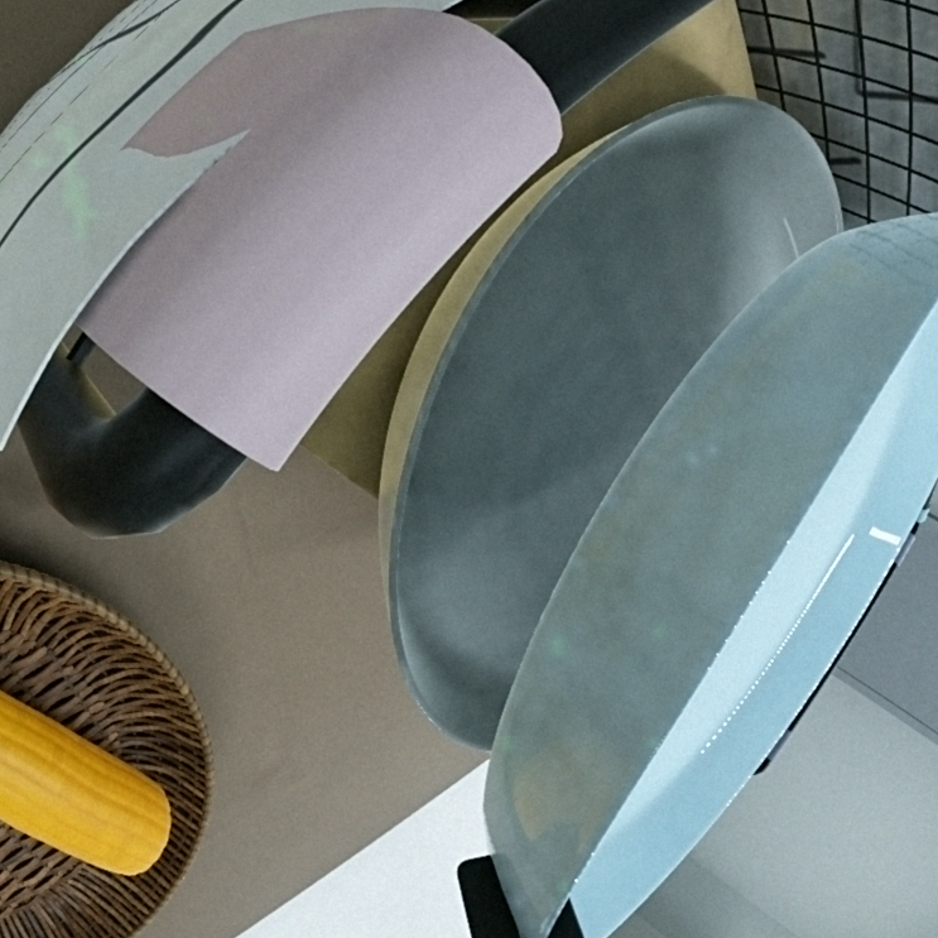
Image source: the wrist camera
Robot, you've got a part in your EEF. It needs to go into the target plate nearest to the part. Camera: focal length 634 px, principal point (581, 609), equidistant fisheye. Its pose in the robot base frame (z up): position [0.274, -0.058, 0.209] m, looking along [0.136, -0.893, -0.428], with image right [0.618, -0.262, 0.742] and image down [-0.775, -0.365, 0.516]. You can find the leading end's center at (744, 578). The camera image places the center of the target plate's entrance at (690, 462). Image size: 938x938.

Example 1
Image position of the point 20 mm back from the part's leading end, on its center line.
(818, 627)
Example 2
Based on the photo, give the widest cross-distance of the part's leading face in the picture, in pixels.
736 px
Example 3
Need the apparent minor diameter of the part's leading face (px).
220 px
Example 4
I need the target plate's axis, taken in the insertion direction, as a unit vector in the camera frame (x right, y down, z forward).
[-0.74, -0.52, 0.43]
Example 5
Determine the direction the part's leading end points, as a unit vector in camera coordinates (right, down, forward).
[-0.74, -0.53, 0.40]
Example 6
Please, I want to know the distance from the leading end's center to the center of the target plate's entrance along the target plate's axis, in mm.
32 mm
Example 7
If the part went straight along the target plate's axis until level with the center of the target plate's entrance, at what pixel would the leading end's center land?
(635, 513)
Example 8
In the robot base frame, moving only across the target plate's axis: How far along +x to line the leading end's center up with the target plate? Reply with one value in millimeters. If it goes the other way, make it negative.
+22
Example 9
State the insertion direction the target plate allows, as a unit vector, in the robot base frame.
[0.00, 0.00, -1.00]
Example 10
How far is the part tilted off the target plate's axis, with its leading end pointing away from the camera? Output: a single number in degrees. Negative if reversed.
-1
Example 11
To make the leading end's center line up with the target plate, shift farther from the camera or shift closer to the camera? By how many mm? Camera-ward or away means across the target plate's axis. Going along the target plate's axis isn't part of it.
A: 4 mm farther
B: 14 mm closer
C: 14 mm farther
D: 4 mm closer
C
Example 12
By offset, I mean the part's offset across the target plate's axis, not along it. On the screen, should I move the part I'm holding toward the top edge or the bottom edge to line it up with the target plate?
top
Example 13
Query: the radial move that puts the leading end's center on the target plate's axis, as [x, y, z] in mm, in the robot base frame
[22.3, -5.8, 0.0]
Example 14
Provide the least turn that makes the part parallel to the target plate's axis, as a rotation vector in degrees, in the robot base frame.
[-2, 1, 0]
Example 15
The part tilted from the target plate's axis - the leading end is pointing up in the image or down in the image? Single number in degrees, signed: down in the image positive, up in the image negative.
-1
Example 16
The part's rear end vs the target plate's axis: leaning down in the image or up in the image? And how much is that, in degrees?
Down, 1 degree
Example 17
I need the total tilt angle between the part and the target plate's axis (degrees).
2 degrees
